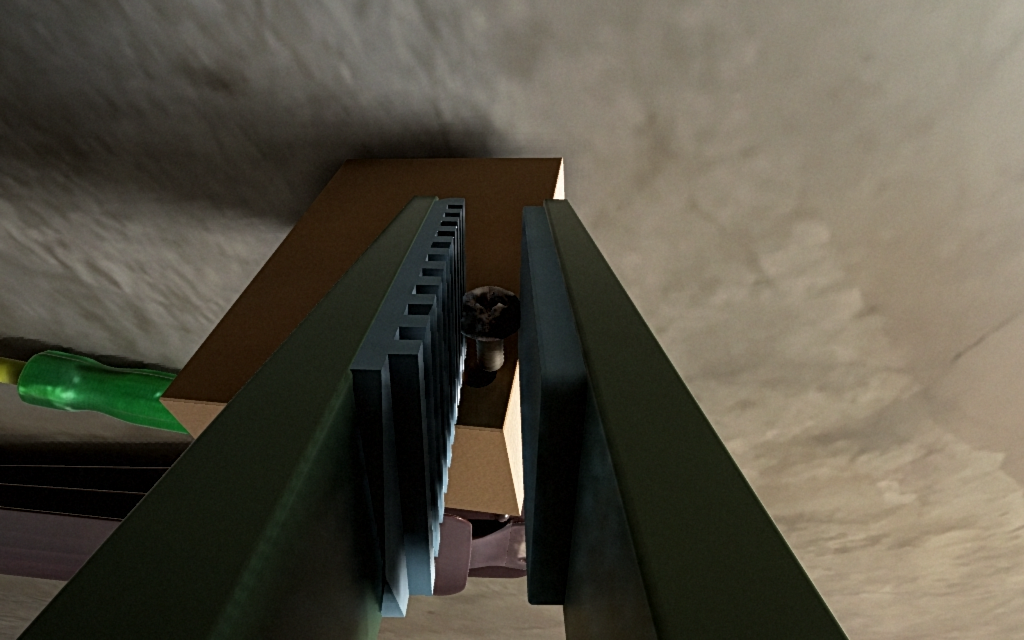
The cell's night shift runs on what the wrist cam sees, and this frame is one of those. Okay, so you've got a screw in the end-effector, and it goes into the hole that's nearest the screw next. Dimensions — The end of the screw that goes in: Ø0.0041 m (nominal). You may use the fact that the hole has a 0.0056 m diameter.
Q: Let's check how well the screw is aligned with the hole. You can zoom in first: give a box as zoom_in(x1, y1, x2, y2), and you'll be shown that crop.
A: zoom_in(400, 280, 540, 420)
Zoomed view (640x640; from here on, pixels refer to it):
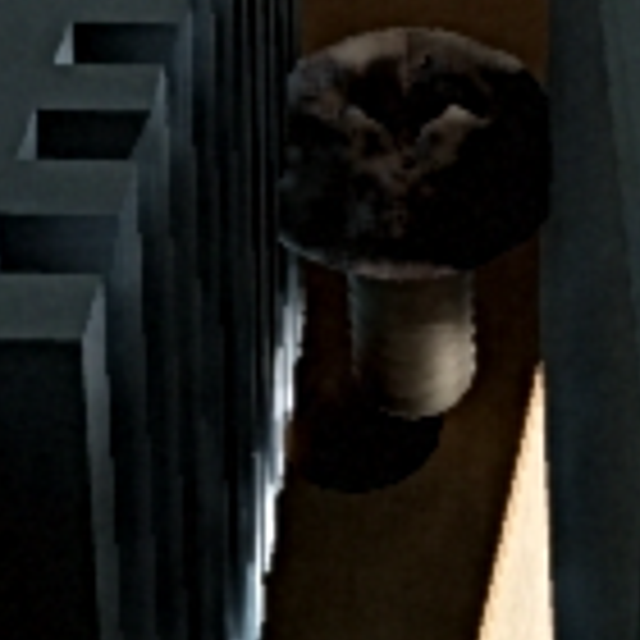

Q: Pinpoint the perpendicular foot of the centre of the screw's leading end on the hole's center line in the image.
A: (355, 396)

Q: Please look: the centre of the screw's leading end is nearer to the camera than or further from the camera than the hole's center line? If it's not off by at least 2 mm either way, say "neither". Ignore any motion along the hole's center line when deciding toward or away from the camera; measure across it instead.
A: neither

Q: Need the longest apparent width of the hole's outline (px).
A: 162

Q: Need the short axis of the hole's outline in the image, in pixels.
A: 121

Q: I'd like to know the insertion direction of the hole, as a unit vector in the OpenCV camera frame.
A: [0.10, 0.71, 0.70]

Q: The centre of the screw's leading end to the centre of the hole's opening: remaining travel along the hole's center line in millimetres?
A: 1.8 mm

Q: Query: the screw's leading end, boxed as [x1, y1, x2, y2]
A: [353, 331, 474, 423]

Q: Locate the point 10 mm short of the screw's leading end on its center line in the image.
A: (407, 174)

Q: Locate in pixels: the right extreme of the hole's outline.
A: (442, 411)

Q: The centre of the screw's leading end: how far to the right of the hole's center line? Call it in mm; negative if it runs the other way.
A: 2.1

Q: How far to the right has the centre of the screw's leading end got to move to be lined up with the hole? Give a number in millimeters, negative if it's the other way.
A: -2.1

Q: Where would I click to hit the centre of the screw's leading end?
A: (414, 376)

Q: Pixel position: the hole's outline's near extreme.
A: (375, 490)

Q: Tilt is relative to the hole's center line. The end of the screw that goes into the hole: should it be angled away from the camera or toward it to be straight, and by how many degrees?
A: Toward the camera, 2°

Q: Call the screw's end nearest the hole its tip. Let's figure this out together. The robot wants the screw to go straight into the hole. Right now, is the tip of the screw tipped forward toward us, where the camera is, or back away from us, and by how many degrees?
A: Back away from us, 2 degrees.

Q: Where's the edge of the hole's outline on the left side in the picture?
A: (282, 445)

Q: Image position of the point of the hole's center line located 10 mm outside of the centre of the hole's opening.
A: (318, 230)

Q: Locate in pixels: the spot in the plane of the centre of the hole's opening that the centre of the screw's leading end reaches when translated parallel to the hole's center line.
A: (420, 409)

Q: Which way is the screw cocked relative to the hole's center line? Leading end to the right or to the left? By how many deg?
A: 6° left

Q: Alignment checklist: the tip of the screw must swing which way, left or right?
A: right

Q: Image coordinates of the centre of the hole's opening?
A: (362, 428)

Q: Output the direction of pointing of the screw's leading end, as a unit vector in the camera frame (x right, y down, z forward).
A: [-0.01, 0.70, 0.71]
